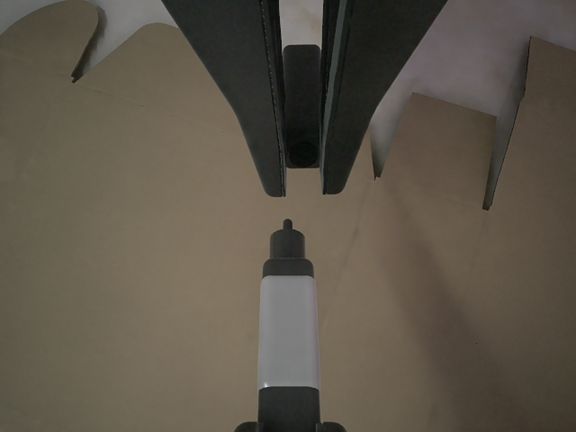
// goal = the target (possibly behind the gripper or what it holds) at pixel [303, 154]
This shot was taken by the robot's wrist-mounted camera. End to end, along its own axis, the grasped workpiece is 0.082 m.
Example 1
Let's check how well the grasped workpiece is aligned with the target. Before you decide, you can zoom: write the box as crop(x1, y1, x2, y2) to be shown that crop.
crop(200, 80, 480, 360)
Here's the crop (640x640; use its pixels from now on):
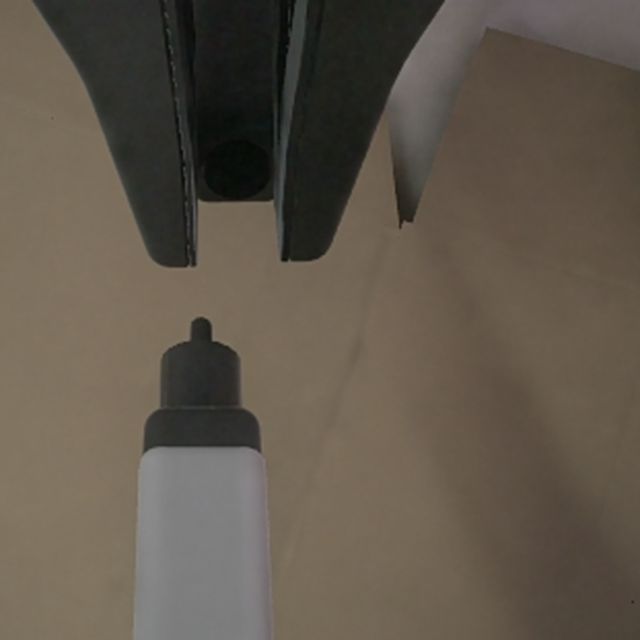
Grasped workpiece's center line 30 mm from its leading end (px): x=202, y=543
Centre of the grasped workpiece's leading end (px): x=200, y=319
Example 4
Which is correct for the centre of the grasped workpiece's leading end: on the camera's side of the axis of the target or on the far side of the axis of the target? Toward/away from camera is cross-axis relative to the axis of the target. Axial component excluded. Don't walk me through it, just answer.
Far side
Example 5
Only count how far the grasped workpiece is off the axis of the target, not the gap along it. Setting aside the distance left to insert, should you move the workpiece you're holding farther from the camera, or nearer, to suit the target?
Nearer
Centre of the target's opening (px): x=237, y=169
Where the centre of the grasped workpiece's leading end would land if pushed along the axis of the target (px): x=200, y=187
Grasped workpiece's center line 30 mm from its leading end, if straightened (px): x=200, y=558
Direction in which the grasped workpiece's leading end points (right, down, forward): [-0.01, -0.77, 0.64]
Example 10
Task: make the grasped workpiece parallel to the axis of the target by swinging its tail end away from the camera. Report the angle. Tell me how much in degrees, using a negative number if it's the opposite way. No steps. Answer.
7
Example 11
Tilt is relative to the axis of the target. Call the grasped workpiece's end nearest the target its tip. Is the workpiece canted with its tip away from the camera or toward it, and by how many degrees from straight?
Tip away from the camera, 7°
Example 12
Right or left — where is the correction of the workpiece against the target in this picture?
Right
